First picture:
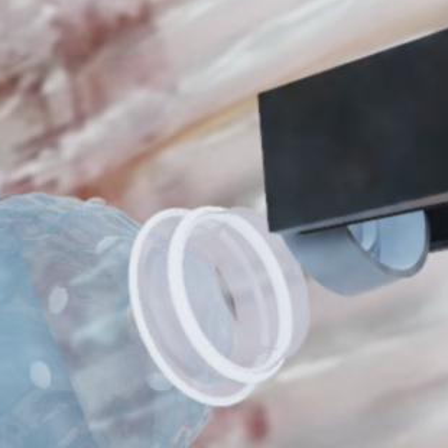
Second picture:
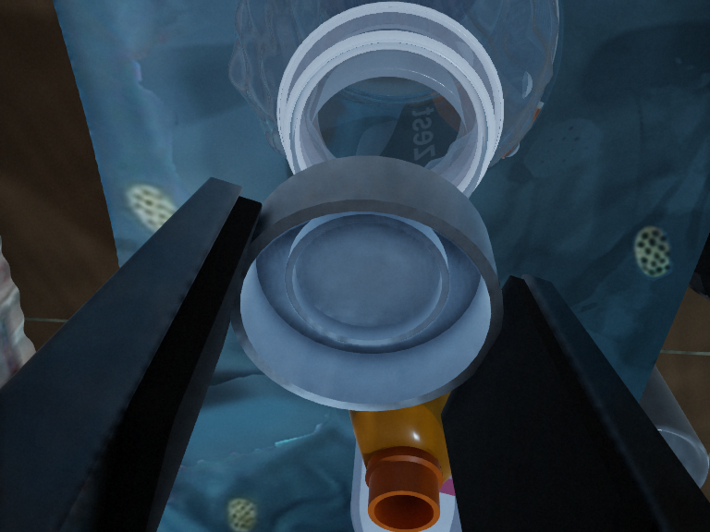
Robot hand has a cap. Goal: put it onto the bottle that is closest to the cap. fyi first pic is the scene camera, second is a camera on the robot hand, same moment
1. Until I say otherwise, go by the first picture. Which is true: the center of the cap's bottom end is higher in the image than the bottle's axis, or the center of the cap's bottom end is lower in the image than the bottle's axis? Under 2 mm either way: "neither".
Higher
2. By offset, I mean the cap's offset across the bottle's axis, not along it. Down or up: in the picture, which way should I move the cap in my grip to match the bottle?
down
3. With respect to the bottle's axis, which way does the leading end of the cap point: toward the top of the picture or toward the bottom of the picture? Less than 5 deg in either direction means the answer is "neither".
neither
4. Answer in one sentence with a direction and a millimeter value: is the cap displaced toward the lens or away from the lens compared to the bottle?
It is displaced 1.9 mm away from the lens.
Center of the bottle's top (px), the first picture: (260,281)
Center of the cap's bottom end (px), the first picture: (321,208)
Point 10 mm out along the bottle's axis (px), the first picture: (301,264)
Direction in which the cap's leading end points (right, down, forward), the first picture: [-0.73, 0.40, 0.55]
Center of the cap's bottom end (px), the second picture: (368,263)
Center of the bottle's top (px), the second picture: (386,158)
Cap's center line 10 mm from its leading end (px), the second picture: (364,308)
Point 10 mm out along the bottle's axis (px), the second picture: (384,188)
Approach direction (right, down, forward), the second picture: [0.07, -0.58, 0.82]
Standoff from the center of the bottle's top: 17.4 mm
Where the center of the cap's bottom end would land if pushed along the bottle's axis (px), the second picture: (373,203)
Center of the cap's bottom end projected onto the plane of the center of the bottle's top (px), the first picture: (249,239)
